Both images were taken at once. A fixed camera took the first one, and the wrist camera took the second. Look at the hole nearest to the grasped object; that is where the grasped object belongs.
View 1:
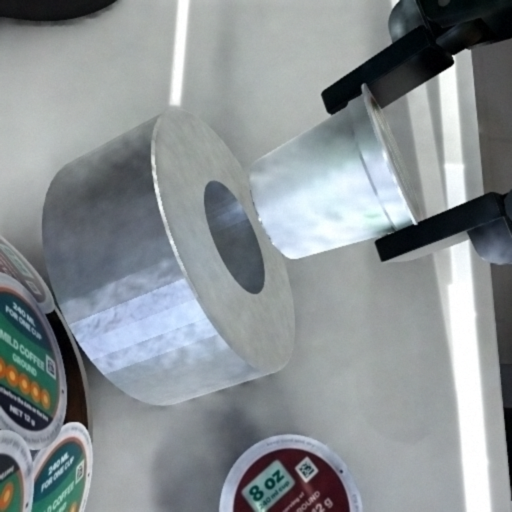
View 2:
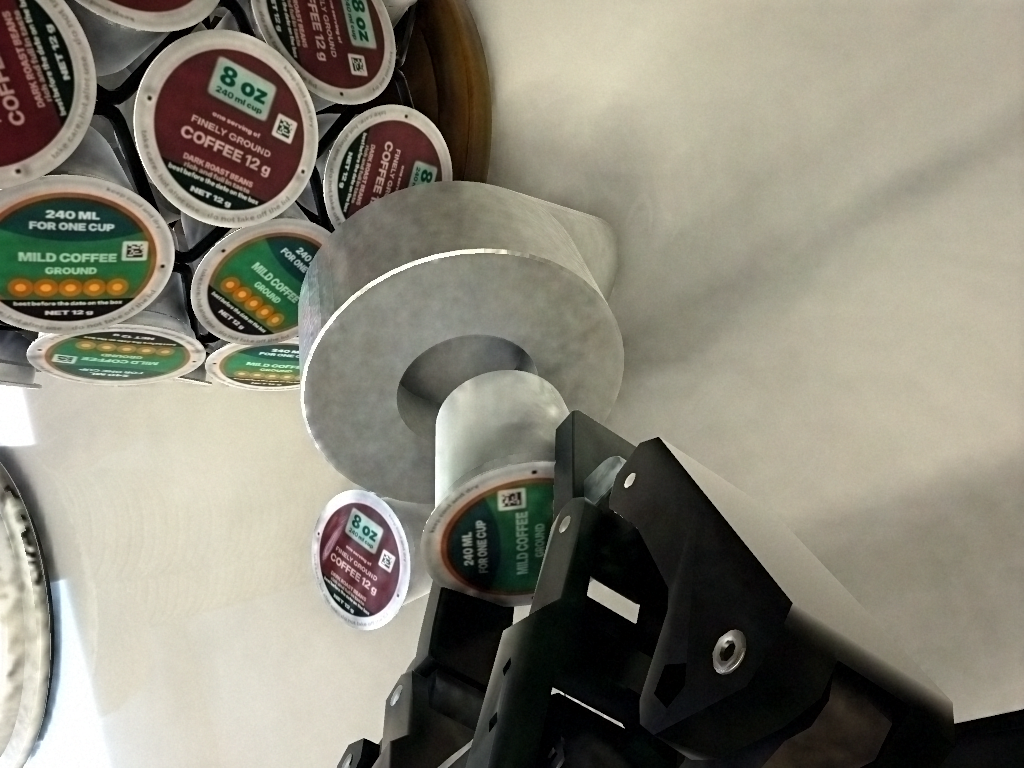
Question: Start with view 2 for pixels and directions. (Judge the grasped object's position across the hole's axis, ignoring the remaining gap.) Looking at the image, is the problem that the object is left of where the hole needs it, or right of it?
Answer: It's right of it.
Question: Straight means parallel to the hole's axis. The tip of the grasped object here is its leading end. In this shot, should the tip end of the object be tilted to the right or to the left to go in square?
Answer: It should be tilted to the left.
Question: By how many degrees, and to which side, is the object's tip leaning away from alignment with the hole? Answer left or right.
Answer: 3 degrees, right
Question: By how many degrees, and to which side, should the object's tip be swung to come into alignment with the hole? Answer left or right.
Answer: 3 degrees, left
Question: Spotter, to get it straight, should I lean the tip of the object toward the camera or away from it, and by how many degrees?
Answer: Toward the camera, 2°
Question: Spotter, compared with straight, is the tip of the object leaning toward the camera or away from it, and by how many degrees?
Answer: Away from the camera, 2°
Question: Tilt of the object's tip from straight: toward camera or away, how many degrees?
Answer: Away, 2°
